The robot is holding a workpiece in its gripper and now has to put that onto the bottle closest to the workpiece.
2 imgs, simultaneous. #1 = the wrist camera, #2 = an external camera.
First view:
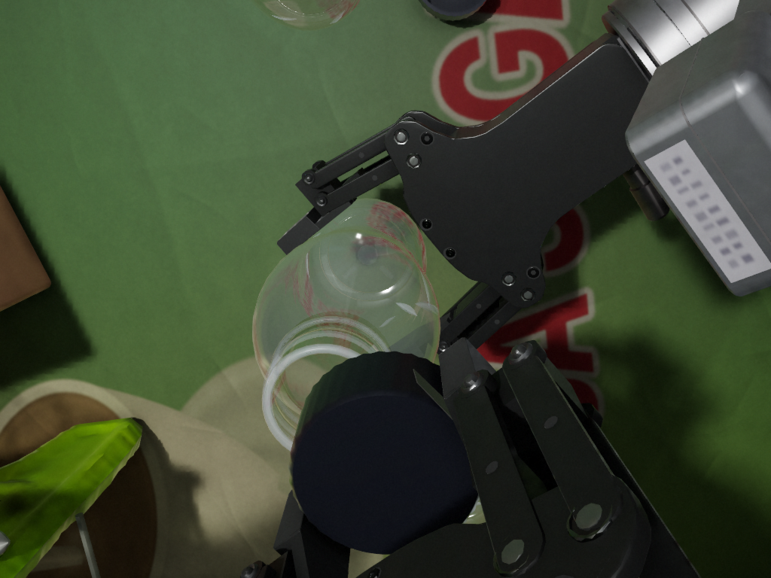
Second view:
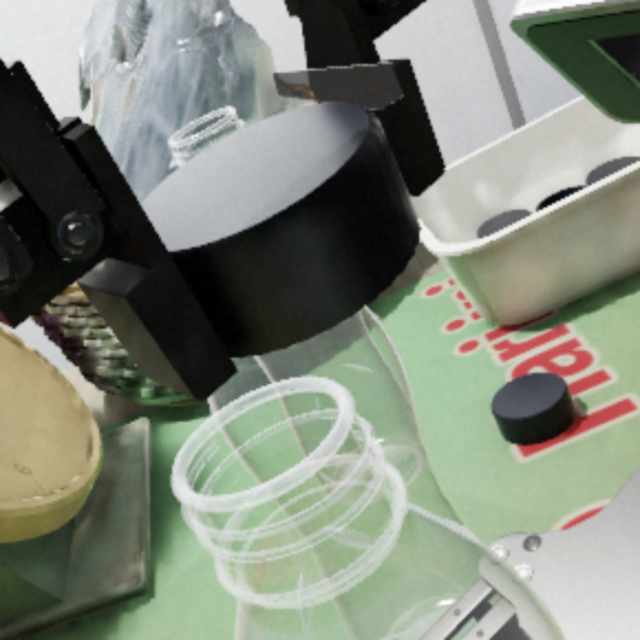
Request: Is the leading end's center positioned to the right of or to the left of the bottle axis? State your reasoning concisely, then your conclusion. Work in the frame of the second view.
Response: Leading end at [296, 273], bottle at [257, 435]
Gap along the axis ≈ 22.2 mm
Pushed straight on, it lands at [352, 386]
Its miss has a component of 106.9 px right
Scale that way ≈ 6.05 px/mm
Offset = 106.9 / 6.05 = 17.7 mm
Final answer: Right
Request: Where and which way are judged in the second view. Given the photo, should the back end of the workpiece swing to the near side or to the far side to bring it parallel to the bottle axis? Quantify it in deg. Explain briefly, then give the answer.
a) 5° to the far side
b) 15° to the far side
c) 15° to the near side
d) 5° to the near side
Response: Leading end at [296, 273]
10 mm back along its center line: [268, 218]
If it were straight, that would be at [267, 216]
The difference has a component of 1.9 px to the near side
At about 2.01 px/mm, that's 1.9 / 2.01 = 0.9 mm
Its back end leans asin(0.9 / 10) = 5° that way, so its leading end points to the far side
Final answer: a
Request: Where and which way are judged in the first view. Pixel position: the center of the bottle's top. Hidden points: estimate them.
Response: [324, 406]
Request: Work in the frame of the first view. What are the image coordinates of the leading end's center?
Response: [388, 431]
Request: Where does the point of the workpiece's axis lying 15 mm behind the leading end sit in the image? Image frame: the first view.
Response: [386, 470]
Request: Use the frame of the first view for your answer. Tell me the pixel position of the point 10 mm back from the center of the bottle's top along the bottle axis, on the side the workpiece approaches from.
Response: [319, 423]
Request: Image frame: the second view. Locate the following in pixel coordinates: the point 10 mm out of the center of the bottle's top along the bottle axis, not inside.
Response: [230, 387]
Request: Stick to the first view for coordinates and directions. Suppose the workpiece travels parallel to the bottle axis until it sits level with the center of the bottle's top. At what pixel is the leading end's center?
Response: [390, 392]
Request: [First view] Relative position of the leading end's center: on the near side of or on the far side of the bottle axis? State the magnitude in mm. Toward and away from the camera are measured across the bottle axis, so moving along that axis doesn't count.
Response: Near side, 7.1 mm
